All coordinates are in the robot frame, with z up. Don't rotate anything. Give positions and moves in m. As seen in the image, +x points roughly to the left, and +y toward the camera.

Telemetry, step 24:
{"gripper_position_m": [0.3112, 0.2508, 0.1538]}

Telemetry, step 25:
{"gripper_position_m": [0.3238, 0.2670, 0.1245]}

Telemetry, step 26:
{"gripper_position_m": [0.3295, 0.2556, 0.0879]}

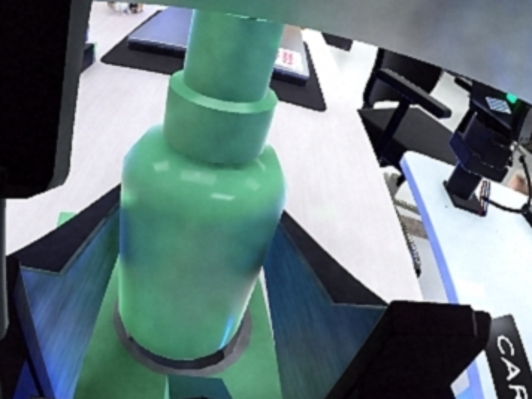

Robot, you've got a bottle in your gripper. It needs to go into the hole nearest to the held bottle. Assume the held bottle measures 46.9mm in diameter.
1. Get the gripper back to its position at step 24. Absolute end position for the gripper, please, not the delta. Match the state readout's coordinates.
[0.3112, 0.2508, 0.1538]

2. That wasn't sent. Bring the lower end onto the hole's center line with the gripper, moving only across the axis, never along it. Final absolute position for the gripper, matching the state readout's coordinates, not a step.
[0.3276, 0.2565, 0.0879]
